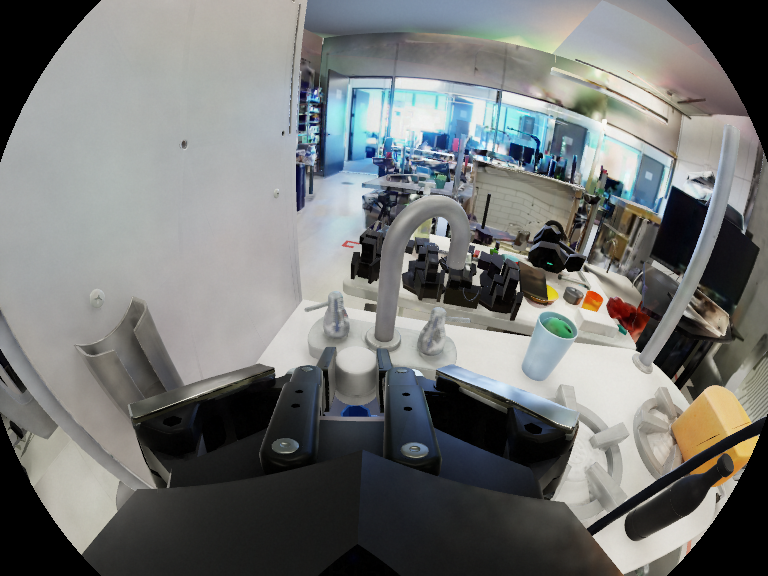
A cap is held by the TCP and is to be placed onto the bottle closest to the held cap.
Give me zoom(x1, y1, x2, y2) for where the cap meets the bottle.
zoom(280, 350, 400, 470)
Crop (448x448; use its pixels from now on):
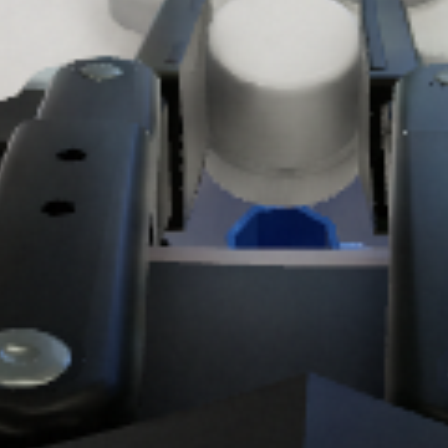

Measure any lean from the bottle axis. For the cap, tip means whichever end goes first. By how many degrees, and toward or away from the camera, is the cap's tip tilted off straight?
3 degrees, toward the camera.

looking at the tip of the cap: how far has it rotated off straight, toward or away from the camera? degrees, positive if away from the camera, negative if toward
-3°

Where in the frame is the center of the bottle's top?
[283, 246]

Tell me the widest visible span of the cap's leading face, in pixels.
168 px

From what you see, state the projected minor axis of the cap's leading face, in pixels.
124 px

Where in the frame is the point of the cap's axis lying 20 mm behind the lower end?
[284, 48]

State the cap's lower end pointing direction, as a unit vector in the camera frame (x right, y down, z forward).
[-0.08, 0.88, 0.47]

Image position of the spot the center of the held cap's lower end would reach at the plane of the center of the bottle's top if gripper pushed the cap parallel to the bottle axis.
[281, 242]

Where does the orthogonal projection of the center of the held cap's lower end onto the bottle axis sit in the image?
[284, 146]
